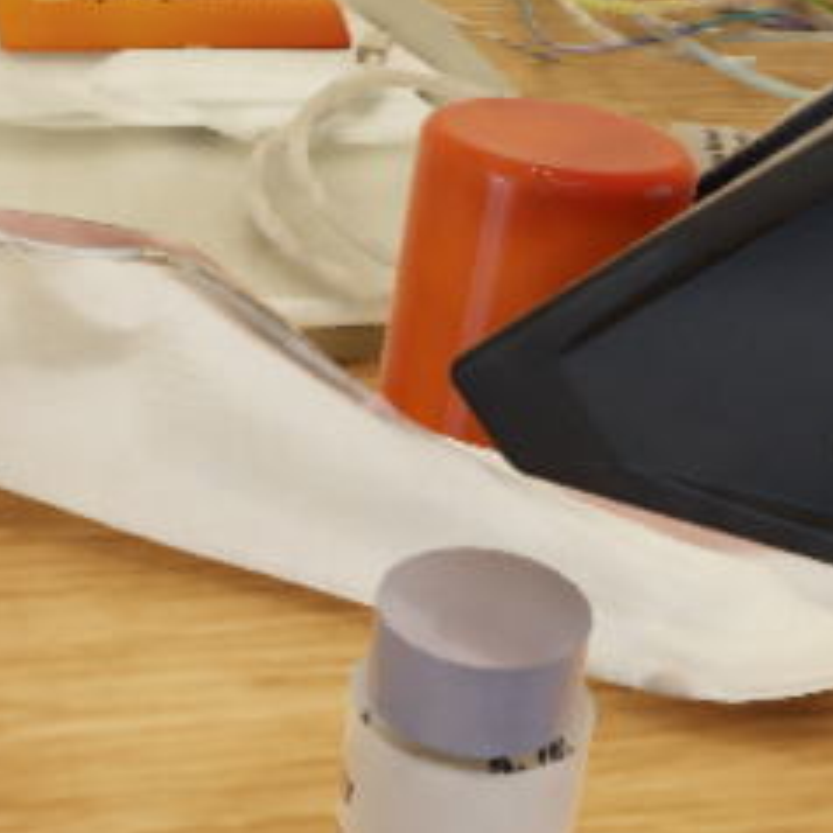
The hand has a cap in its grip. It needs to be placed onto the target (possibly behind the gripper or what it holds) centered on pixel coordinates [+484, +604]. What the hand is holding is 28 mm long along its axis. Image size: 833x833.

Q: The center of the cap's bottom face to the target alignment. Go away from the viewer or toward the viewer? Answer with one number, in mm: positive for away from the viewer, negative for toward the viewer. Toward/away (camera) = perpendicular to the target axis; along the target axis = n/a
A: -11

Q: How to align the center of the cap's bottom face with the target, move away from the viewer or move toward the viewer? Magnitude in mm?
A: toward, 11 mm

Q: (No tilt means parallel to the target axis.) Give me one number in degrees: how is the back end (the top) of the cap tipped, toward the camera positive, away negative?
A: -5°

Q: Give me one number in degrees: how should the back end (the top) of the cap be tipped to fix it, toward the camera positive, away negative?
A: +5°
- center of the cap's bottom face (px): (511,400)
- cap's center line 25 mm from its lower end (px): (558,158)
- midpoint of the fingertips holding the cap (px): (540,370)
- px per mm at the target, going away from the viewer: 5.5
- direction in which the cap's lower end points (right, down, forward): [-0.10, 0.87, 0.48]
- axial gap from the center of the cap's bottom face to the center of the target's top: 18 mm
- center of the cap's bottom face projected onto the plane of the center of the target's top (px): (488,548)
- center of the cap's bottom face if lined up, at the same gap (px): (507,453)
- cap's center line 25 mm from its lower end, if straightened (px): (547,165)
